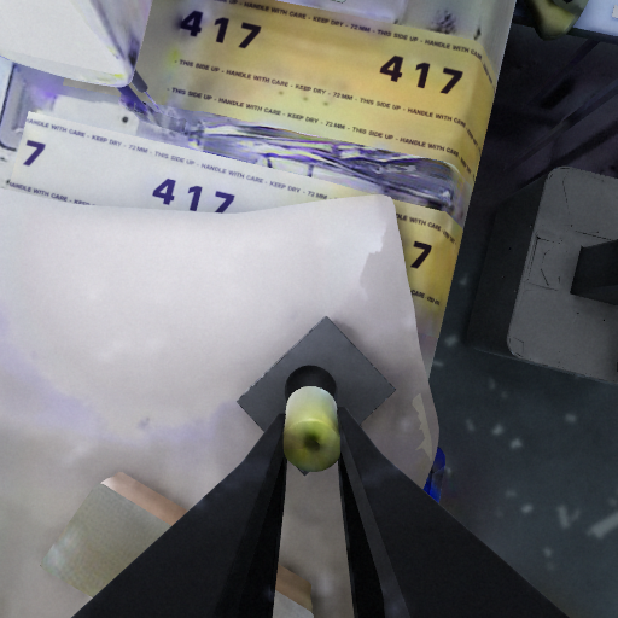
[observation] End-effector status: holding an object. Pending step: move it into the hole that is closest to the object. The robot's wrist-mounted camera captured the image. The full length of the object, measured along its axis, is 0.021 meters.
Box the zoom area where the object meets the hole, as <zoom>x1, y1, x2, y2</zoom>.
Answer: <zoom>240, 320, 380, 460</zoom>
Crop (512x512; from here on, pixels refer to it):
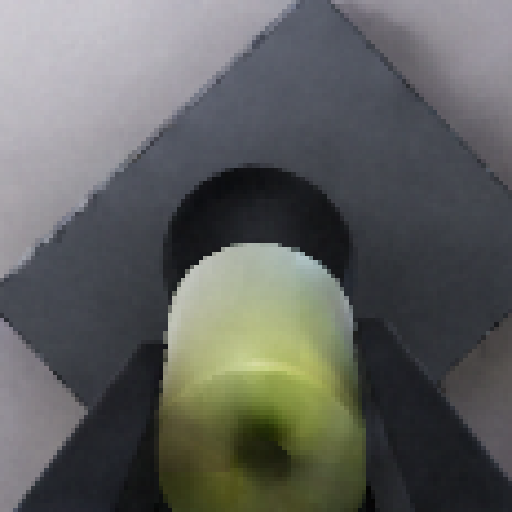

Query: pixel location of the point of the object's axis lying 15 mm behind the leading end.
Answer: (261, 418)

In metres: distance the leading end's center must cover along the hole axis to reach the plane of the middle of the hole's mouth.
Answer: Hard to tell when looking along the axis: probably 0.0190 to 0.0340 m. A side view would settle it.

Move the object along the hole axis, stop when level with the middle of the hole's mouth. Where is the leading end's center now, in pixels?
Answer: (262, 263)

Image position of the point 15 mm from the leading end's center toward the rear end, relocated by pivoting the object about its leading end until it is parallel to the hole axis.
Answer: (261, 380)

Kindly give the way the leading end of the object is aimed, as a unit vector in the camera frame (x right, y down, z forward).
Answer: [0.01, -0.23, 0.97]

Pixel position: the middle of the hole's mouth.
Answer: (259, 265)

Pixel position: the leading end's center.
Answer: (262, 327)

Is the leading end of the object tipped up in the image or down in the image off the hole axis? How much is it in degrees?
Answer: 14 degrees up

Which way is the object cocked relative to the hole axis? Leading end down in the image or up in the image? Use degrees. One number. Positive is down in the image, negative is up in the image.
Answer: -14

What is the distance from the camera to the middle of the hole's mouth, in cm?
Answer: 14.4 cm
